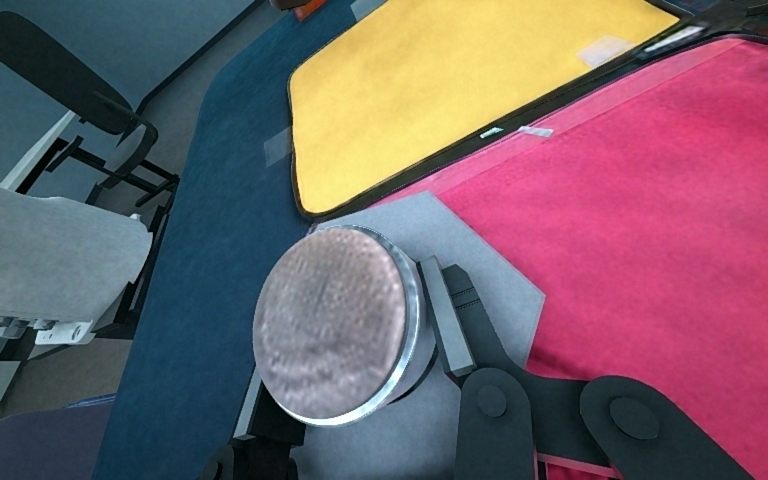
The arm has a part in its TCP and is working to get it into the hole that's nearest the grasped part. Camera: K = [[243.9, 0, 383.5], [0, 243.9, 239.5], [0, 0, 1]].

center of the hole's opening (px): [369, 318]
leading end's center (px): [363, 316]
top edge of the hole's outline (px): [389, 250]
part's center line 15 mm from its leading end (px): [343, 314]
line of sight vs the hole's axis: 29°
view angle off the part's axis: 28°
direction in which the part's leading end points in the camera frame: [0.39, 0.33, 0.86]
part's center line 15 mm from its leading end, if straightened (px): [342, 310]
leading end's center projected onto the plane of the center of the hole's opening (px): [375, 320]
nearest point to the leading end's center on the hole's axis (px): [358, 314]

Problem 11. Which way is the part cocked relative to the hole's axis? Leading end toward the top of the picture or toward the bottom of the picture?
up

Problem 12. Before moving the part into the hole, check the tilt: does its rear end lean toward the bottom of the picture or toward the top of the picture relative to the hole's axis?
down

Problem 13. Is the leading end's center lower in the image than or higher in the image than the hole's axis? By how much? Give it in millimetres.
lower, 0.1 mm

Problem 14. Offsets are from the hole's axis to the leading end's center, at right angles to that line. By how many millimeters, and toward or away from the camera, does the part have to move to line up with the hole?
2.7 mm away from the camera.

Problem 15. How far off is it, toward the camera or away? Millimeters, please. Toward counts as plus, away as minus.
+2.7 mm
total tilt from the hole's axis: 5°
